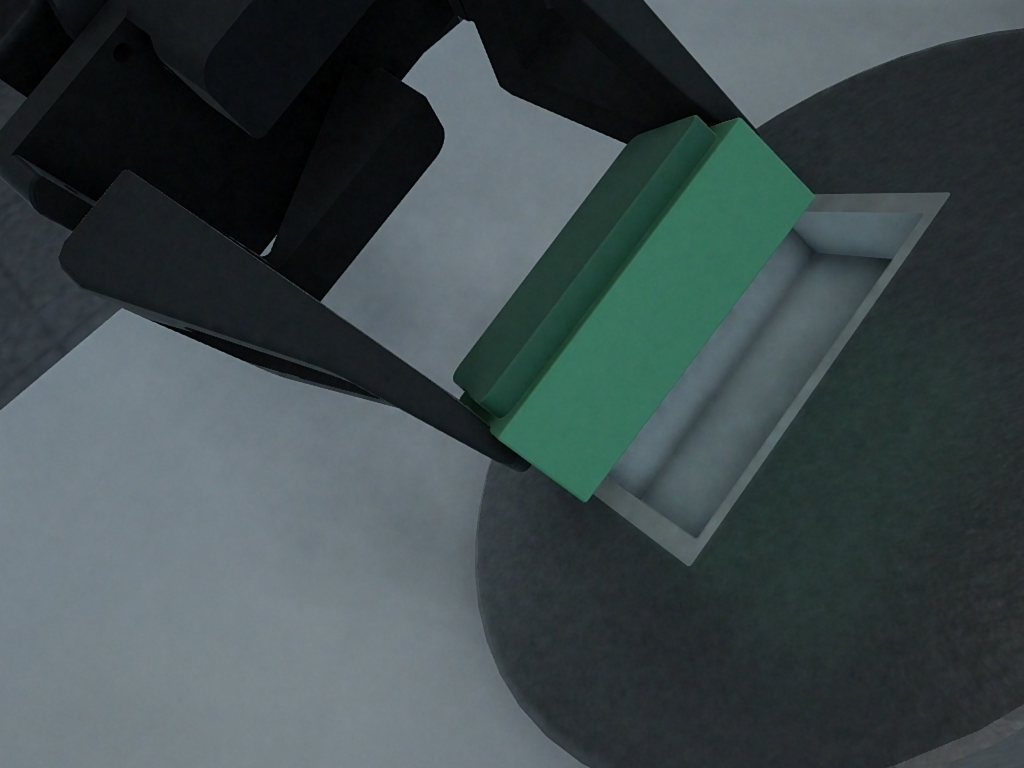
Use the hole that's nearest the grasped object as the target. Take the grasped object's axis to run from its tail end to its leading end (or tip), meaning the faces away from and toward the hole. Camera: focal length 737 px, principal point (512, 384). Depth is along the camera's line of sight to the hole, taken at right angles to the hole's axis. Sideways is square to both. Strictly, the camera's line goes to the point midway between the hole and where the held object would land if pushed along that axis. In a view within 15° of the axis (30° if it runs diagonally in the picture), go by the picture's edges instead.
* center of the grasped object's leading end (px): (658, 338)
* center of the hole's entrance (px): (742, 354)
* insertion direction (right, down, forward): [0.72, 0.54, 0.43]
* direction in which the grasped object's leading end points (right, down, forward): [0.75, 0.58, 0.31]
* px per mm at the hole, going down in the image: 5.4
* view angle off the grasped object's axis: 65 deg
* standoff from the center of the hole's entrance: 15.4 mm
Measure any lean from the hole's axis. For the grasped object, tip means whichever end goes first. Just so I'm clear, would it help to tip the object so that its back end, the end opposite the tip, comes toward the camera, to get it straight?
Yes
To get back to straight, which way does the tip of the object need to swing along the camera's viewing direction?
Away from the camera
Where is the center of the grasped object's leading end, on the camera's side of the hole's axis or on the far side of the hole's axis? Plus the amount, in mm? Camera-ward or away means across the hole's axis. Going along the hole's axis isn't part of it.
far side, 1.1 mm
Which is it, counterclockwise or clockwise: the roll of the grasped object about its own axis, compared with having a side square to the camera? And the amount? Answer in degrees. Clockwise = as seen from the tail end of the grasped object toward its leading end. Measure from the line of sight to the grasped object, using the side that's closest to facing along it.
counterclockwise, 12 deg
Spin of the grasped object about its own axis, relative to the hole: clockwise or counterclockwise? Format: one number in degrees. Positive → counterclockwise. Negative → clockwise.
-1
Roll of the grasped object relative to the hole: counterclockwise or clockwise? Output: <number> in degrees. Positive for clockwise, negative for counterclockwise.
1
